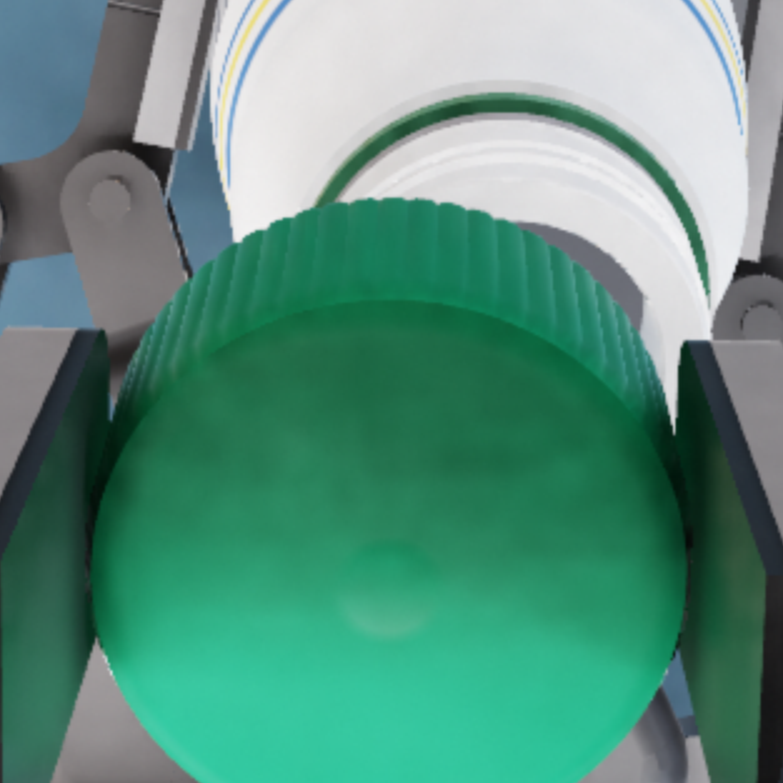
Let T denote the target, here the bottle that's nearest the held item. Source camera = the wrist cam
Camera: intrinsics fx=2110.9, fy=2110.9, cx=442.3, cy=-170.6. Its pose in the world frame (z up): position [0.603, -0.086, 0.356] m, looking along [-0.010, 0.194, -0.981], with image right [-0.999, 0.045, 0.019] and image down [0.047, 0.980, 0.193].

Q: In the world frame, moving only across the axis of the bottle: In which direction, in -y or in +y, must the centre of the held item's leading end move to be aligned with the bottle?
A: +y
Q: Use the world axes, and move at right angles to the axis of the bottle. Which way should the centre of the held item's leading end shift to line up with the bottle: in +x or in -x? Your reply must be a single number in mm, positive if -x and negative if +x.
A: +9.6
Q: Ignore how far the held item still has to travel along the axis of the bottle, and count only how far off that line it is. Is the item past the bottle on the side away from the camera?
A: No
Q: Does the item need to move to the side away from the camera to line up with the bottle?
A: Yes
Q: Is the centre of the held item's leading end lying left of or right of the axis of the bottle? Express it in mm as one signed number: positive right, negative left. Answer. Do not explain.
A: -9.6
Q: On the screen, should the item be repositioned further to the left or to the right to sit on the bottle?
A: It should be repositioned further to the right.
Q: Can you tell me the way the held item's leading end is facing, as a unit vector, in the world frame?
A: [-0.01, 0.00, -1.00]
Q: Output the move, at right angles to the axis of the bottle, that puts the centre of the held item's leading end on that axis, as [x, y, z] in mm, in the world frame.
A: [-9.6, 2.4, 0.0]
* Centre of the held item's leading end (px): (392, 460)
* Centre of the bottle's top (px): (509, 368)
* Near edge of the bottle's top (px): (499, 173)
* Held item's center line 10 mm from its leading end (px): (390, 529)
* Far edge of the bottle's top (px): (517, 555)
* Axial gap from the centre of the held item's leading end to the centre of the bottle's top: 19.5 mm
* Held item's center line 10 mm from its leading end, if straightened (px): (391, 529)
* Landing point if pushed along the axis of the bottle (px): (393, 347)
